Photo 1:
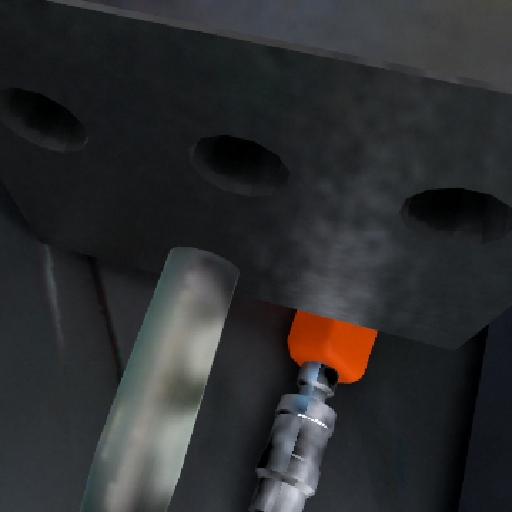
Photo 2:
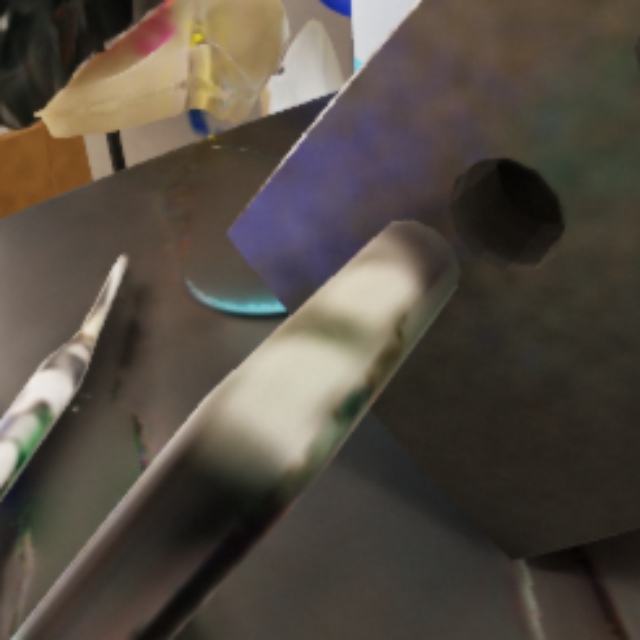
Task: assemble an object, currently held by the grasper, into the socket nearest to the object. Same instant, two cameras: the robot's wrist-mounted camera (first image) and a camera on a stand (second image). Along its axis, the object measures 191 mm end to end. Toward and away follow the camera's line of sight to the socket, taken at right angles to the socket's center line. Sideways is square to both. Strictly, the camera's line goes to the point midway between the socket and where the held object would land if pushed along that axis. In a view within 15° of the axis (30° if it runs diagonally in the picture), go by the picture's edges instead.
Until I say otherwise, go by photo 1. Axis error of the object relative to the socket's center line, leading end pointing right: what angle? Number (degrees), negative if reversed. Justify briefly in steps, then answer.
Leading end at x=205, y=262
30 mm back along its center line: x=135, y=461
If it were straight, that would be at x=142, y=462
The difference has a component of 6.5 px left
At about 7.5 px/mm, that's 6.5 / 7.5 = 0.9 mm
Its back end leans asin(0.9 / 30) = 2° that way, so its leading end points right
Answer: 2
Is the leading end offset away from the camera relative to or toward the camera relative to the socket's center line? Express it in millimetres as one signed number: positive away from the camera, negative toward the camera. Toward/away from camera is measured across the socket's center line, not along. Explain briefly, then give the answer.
Photo 1: leading end at x=205, y=262, socket at x=238, y=167
Photo 2: leading end at x=418, y=260, socket at x=505, y=216
Let g be the gap along the axis, d the offset away from photo 1's camera, and s the offset to the right in photo 1
s ≈ -0.6 mm
In photo 1 it looks 14.8 mm out along the axis: 0.85 g + 0.52 d = 14.8
In photo 2 it looks -3.5 mm across the axis (down is positive): 0.97 d + 0.25 s = -3.5
Solving: g = 19.5 mm, d = -3.5 mm
Answer: -3.5
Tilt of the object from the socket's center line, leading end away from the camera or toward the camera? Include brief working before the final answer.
If it were straight, the object would be seen about 67° from end-on
It's seen about 72° from end-on
Its back end leans 72 - 67 = 5° away from the camera, so its leading end points toward the camera
Answer: toward
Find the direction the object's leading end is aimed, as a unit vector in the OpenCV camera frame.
[0.31, -0.90, 0.31]
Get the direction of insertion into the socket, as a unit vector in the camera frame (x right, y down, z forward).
[0.28, -0.88, 0.39]
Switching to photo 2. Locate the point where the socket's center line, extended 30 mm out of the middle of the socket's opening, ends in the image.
x=389, y=330
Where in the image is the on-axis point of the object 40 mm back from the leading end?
x=181, y=515
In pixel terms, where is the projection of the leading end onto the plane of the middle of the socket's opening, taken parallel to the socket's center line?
x=488, y=197
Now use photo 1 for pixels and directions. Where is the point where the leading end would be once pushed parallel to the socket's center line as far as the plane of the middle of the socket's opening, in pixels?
x=238, y=156
